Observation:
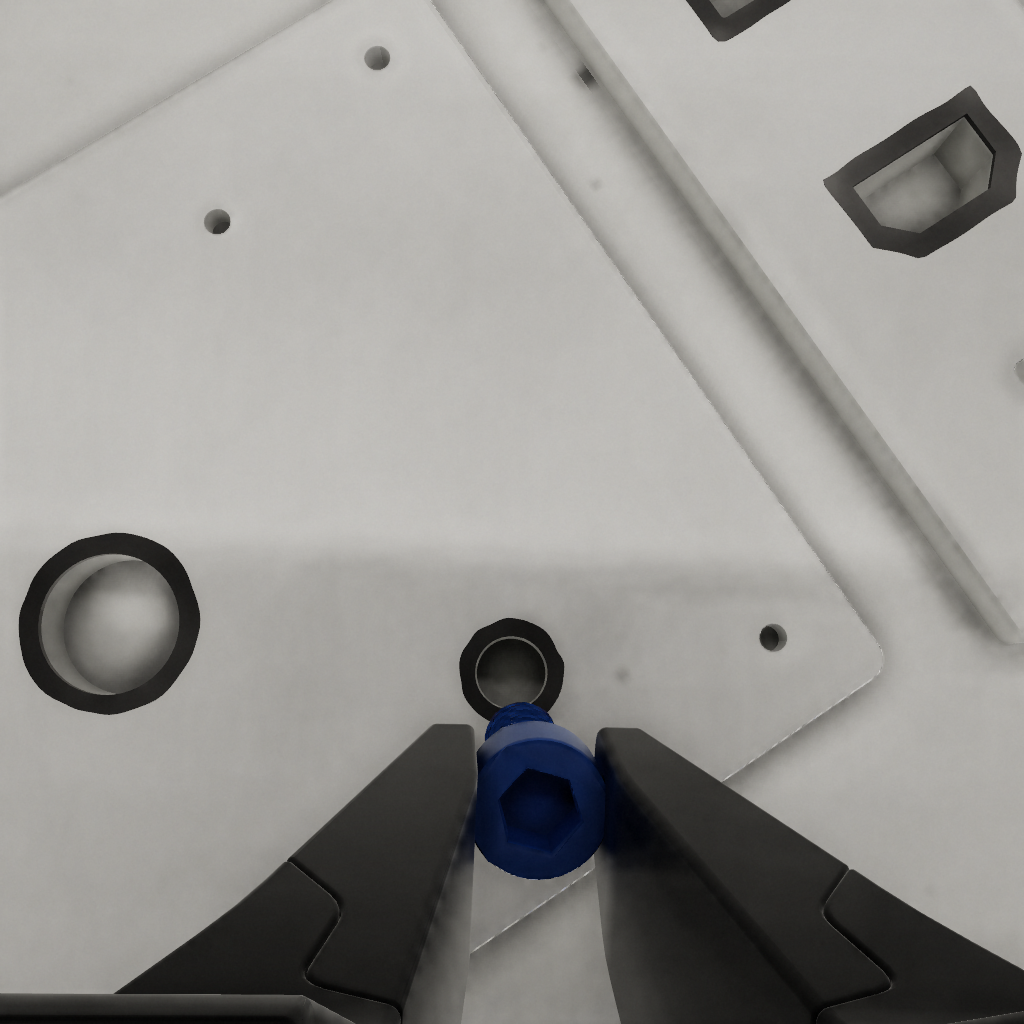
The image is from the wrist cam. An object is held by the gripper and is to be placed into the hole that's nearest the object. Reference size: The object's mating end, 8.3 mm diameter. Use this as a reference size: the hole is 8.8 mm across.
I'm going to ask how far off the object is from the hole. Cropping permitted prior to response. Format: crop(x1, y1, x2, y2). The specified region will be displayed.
crop(370, 580, 720, 930)
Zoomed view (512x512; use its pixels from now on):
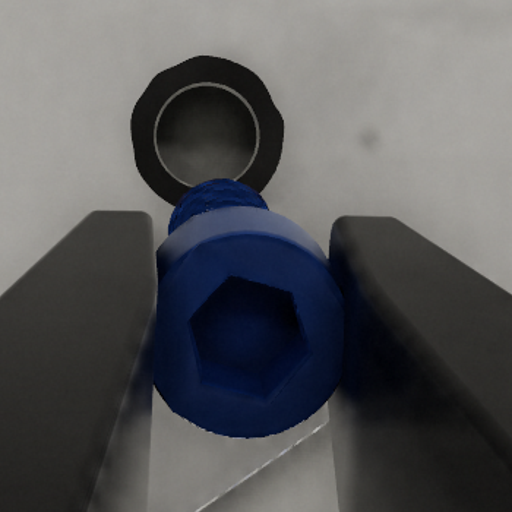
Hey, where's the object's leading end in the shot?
(220, 229)
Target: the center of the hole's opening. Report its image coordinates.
(206, 135)
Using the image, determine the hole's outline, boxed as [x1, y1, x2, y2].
[153, 82, 259, 189]
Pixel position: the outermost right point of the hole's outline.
(260, 135)
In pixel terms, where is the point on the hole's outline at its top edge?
(206, 81)
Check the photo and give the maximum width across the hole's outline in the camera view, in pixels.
108 px
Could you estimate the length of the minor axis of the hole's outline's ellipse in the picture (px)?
106 px
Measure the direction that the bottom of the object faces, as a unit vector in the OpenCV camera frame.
[-0.06, -0.03, 1.00]
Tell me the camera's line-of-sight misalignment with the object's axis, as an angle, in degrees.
13.4°
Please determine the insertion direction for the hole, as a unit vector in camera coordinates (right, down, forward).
[0.00, 0.15, 0.99]
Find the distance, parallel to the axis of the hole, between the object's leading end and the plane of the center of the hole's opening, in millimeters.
Hard to tell from nearly end-on: roughly 0 to 12 mm. A side view would settle it.
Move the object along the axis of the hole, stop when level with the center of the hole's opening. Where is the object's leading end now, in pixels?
(219, 225)
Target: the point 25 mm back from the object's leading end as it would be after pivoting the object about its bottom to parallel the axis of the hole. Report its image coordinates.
(224, 247)
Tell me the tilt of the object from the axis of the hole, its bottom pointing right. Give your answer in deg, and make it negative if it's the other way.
-3.2
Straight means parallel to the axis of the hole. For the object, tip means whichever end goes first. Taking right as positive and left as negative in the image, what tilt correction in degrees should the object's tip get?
3.2°
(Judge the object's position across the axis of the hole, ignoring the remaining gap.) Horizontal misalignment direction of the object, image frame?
right
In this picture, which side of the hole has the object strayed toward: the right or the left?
It has strayed toward the right.
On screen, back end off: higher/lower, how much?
Lower, 10.2°
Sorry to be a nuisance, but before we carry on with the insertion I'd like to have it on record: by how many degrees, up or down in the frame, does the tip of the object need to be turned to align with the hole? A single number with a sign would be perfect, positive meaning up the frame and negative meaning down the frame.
-10.2°
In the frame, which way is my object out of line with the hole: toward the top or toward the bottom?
bottom
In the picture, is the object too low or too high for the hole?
It's too low in the picture.
